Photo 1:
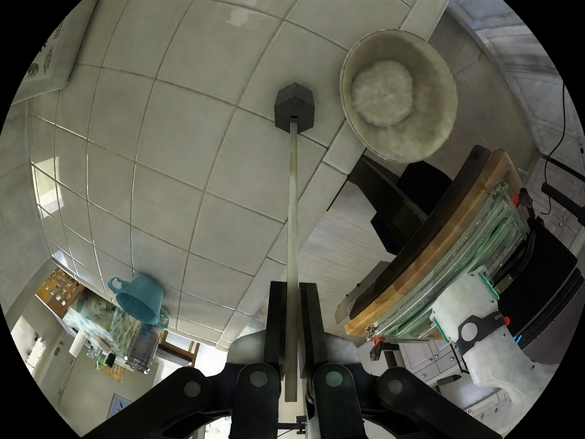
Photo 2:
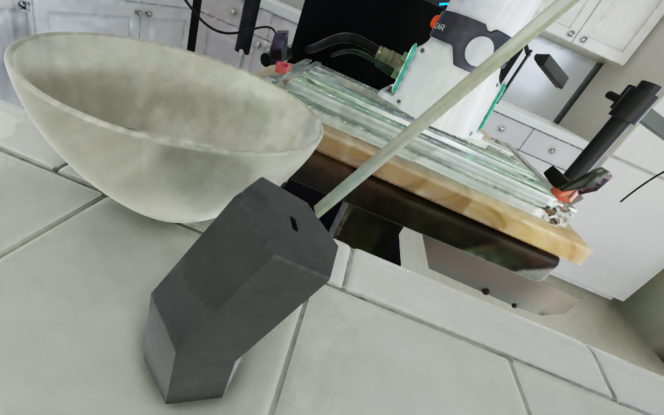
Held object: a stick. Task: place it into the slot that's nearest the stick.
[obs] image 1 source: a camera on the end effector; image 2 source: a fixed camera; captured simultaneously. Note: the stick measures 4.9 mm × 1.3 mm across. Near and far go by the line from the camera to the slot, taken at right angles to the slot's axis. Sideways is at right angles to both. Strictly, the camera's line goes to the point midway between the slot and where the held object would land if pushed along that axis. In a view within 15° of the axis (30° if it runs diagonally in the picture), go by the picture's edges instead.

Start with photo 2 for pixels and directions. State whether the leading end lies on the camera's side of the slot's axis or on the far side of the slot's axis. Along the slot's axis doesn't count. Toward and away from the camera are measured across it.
Far side
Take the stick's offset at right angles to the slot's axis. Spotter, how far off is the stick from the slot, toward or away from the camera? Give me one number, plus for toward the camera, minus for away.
-1.1 mm
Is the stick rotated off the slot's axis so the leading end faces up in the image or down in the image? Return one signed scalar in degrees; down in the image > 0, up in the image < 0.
-4
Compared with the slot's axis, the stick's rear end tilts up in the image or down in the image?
Down
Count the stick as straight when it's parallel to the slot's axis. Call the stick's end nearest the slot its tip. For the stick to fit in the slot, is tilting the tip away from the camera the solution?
Yes
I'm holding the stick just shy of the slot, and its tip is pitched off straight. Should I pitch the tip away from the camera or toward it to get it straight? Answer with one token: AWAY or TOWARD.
AWAY
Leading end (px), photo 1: [293, 123]
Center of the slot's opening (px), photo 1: [294, 116]
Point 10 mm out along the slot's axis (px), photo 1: [294, 122]
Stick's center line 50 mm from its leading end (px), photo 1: [293, 167]
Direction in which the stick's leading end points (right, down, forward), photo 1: [0.01, -0.86, 0.52]
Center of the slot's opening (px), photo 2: [293, 223]
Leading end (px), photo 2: [316, 212]
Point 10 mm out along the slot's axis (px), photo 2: [318, 199]
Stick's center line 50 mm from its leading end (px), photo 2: [476, 77]
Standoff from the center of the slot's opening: 6.5 mm
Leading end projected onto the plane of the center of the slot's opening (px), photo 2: [300, 227]
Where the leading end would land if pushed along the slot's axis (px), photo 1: [294, 119]
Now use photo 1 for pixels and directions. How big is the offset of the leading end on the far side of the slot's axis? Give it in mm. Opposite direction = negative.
2.3
